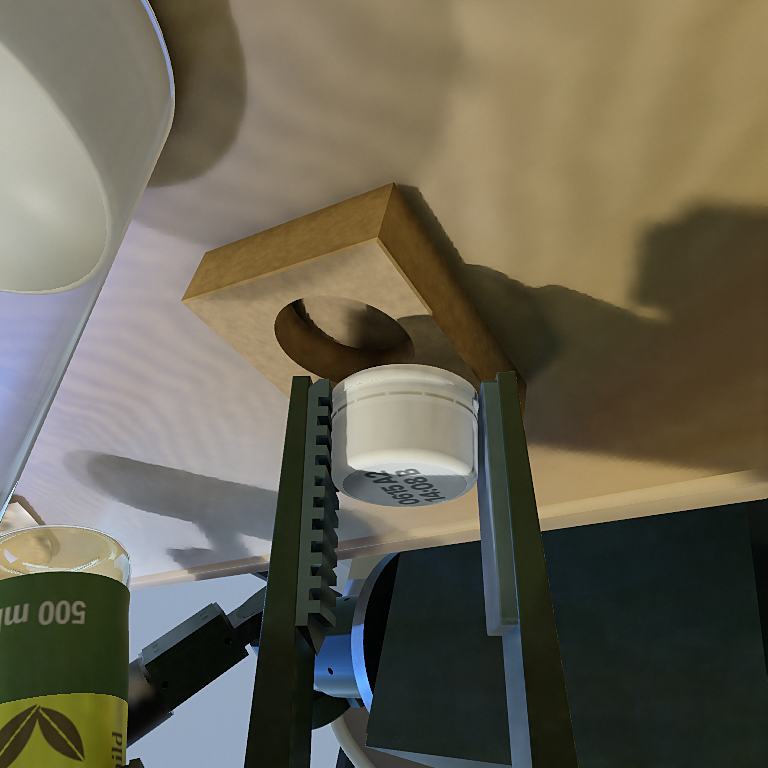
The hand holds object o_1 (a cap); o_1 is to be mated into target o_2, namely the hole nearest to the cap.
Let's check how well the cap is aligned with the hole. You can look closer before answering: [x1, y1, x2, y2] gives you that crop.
[170, 130, 620, 580]
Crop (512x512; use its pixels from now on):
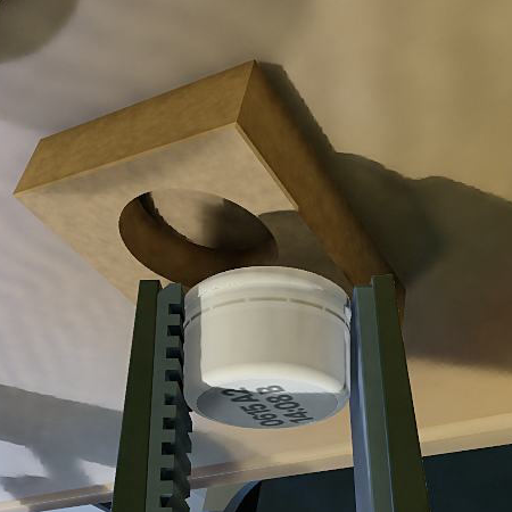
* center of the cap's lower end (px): (265, 306)
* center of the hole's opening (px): (198, 244)
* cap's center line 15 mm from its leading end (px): (266, 380)
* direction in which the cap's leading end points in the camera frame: [0.01, -0.87, 0.49]
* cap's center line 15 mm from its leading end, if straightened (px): (250, 376)
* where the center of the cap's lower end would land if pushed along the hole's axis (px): (276, 256)
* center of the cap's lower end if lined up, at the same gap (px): (183, 293)
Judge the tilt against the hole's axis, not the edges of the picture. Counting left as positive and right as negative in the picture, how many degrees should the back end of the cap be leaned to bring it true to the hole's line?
11°
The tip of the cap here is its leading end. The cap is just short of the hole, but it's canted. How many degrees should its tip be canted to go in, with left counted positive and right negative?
-11°
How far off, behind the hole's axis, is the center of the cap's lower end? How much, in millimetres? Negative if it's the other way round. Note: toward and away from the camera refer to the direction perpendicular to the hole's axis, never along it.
-3
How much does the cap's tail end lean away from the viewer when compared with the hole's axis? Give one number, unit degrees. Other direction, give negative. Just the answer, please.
3
